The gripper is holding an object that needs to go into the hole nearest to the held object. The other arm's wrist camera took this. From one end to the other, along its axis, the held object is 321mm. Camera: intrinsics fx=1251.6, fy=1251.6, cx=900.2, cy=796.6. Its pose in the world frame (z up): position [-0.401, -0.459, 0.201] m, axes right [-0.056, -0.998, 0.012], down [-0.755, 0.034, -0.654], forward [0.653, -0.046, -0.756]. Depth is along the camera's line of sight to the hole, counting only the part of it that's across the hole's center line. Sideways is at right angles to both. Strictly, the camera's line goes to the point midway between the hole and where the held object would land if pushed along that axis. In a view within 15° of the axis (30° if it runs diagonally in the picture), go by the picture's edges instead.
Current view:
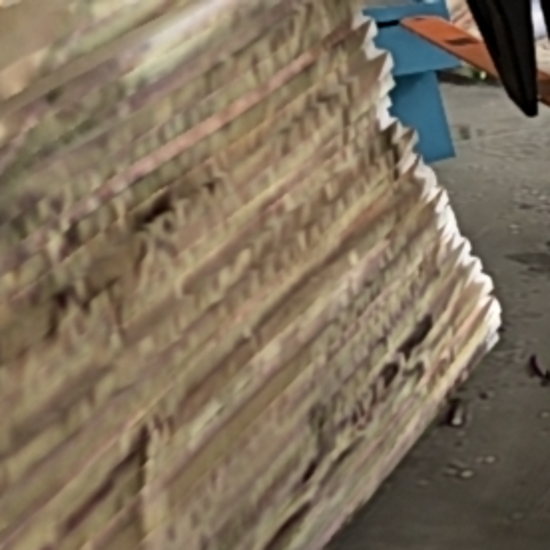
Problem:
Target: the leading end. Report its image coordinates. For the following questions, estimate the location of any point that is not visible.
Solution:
[415, 18]

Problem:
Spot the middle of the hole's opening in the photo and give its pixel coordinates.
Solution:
[393, 23]

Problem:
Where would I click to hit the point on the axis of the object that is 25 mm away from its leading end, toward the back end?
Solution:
[438, 30]

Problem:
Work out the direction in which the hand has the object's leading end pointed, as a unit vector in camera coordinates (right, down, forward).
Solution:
[-0.55, -0.55, 0.63]

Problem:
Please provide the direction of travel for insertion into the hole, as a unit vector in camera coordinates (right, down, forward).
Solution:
[-0.57, -0.40, 0.71]

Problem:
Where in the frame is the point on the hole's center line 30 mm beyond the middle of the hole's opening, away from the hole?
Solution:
[418, 19]

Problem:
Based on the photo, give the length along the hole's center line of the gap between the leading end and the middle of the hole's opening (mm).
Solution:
18.3

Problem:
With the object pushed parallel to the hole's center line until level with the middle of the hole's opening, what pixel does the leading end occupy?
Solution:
[399, 20]

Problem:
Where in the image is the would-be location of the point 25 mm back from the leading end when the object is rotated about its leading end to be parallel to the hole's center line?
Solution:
[437, 15]

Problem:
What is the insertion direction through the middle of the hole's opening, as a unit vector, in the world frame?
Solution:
[0.80, 0.53, -0.28]

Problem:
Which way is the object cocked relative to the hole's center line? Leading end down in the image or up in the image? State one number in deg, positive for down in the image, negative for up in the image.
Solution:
-9

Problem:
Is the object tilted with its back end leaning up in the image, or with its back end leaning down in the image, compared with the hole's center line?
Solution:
down

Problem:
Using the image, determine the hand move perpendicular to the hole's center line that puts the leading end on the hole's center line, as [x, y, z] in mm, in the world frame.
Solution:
[-1.5, 2.0, -0.4]

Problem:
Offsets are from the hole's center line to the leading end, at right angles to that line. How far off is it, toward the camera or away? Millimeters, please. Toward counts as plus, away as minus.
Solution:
-2.4 mm

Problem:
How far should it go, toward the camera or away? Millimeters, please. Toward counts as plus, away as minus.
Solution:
+2.4 mm

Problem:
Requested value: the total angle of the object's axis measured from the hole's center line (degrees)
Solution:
10
